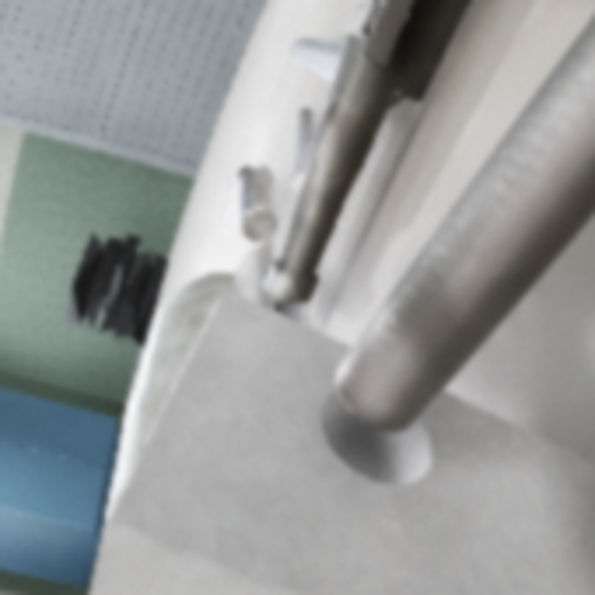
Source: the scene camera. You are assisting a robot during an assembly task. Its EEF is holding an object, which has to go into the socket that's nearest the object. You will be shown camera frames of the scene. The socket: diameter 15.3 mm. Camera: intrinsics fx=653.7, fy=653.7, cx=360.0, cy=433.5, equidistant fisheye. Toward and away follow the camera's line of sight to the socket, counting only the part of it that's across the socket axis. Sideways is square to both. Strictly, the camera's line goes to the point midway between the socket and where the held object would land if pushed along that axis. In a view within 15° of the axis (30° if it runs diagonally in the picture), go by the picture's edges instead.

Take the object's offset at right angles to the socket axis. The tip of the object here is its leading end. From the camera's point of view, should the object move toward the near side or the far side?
Toward the far side.
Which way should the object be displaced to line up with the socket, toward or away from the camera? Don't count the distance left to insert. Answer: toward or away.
away
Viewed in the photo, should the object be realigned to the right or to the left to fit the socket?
Right
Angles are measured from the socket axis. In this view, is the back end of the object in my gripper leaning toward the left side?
No
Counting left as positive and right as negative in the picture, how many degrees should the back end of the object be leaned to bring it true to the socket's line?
2°
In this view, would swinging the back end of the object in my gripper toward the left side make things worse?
No
